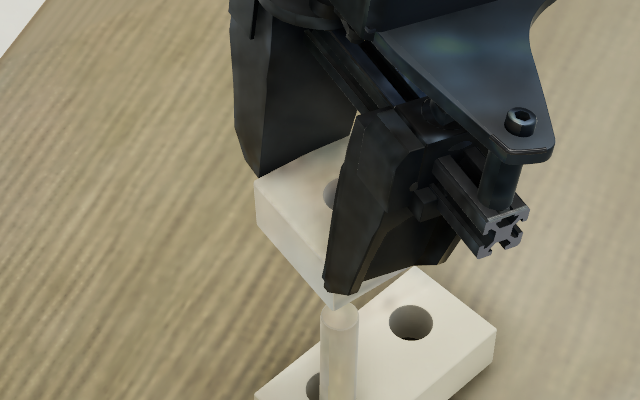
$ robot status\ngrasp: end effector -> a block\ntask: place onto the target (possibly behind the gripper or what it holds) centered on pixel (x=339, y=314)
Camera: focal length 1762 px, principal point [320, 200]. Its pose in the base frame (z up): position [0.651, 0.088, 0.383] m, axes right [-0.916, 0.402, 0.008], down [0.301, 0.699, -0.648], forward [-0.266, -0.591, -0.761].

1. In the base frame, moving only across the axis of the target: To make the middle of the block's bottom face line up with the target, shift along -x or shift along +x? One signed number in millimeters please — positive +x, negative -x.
0.0
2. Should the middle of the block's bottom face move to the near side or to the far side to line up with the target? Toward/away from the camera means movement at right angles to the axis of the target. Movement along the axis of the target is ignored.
Far side
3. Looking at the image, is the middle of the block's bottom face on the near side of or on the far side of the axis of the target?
Near side
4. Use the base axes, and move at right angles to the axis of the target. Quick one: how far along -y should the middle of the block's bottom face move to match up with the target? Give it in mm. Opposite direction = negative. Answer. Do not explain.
3.2
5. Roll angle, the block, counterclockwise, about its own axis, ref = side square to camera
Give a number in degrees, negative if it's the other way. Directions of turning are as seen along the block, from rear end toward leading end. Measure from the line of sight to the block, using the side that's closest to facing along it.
34.2
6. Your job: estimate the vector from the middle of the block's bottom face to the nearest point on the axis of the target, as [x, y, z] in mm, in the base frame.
[0.0, -3.2, 0.0]
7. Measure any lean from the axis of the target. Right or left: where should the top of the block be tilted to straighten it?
right
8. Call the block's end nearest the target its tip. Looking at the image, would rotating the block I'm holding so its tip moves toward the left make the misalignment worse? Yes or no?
No
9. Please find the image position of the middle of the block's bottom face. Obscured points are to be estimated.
[348, 237]
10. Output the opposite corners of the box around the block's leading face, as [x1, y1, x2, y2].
[255, 166, 442, 313]
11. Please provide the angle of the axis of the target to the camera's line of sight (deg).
36.7
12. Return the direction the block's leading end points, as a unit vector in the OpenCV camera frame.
[0.03, 0.64, 0.77]
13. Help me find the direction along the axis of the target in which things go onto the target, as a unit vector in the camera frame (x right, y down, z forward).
[-0.01, 0.65, 0.76]
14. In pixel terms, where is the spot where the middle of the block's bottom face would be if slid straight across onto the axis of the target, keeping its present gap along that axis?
[342, 227]
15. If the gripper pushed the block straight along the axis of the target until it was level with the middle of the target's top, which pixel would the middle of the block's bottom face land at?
[345, 324]
